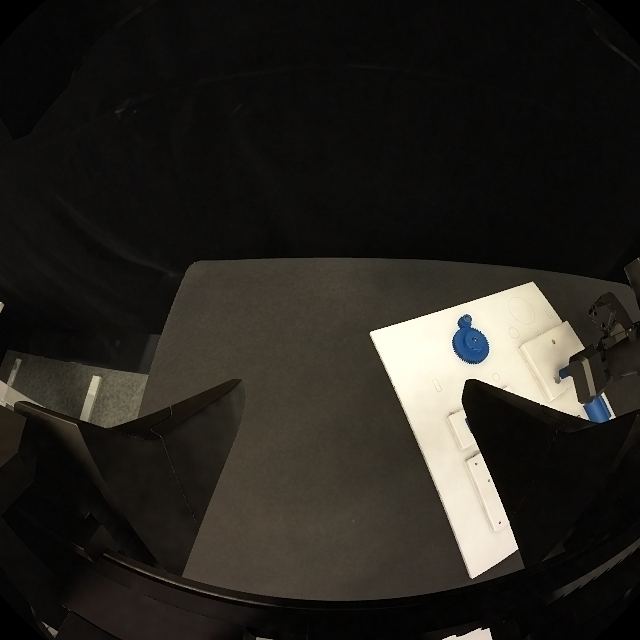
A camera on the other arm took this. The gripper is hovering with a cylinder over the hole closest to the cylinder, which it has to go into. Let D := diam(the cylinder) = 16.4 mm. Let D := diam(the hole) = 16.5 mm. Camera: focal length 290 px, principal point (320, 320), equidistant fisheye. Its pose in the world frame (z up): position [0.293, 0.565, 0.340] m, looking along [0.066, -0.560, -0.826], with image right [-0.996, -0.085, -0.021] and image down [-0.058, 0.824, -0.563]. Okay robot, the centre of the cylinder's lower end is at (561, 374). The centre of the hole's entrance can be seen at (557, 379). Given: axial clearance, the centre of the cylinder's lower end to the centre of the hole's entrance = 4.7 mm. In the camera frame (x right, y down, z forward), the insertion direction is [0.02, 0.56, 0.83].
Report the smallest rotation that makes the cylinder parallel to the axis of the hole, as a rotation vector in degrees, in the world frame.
[6, 4, 0]
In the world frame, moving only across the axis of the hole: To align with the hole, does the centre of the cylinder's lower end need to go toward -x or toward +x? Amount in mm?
Unclear from this view: somewhere between 3.0 mm +x and 14.0 mm +x. I'd look again from closer, or from another side.
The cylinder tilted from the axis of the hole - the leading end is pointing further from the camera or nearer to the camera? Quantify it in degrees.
Can't tell exactly from this view: probably between 10 deg nearer and 23 deg further. I'd look again from closer, or from another side.
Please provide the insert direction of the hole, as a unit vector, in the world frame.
[0.00, 0.00, -1.00]
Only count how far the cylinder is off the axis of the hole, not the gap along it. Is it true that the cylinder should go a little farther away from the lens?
No
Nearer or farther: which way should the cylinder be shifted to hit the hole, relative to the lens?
Nearer
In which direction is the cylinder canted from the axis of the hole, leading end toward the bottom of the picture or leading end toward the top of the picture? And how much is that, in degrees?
Unclear from this view: probably between 20 deg up and 13 deg down. I'd look again from closer, or from another side.
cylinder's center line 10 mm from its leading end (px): (565, 372)
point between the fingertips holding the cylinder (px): (569, 370)
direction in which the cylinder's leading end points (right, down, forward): [-0.04, 0.47, 0.88]
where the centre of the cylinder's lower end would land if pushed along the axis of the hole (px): (559, 375)
